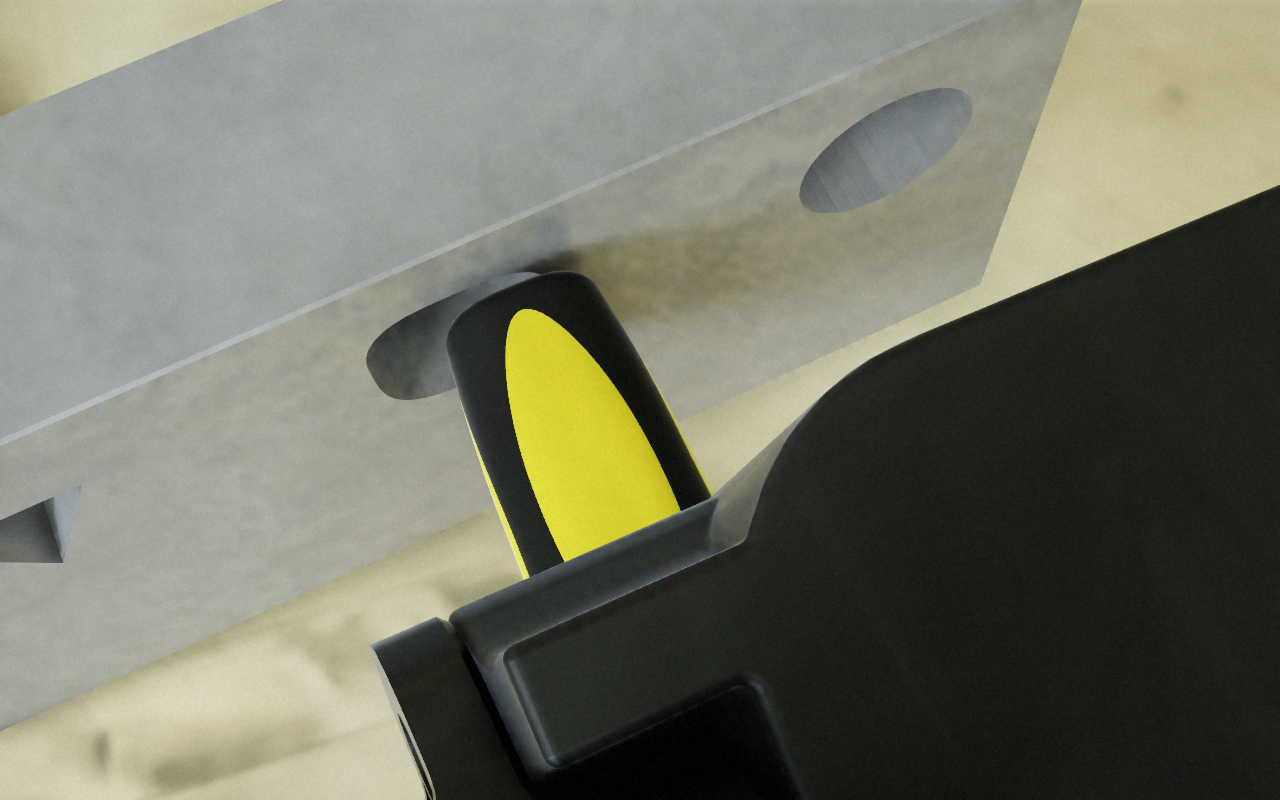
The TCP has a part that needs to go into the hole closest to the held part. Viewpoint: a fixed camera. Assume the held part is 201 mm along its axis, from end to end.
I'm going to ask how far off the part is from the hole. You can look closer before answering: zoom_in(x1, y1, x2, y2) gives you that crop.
zoom_in(240, 40, 800, 600)
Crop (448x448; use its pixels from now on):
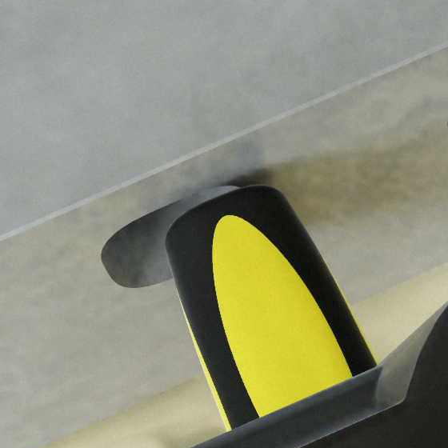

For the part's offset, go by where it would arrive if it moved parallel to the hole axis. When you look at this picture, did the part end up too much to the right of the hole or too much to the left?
right

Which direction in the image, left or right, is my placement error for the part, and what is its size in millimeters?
Right, 8.0 mm

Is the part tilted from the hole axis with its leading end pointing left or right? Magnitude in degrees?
1° right

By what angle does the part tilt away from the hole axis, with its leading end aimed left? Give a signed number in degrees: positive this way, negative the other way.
-1

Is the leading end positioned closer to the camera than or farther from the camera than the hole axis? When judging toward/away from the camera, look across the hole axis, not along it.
closer

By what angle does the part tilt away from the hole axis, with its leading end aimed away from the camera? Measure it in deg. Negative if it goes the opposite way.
4

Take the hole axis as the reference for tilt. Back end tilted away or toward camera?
toward
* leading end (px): (222, 218)
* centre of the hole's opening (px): (181, 239)
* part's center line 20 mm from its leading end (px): (265, 314)
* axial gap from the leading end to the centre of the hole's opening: 1.7 mm
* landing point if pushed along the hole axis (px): (218, 210)
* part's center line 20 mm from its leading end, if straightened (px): (268, 316)
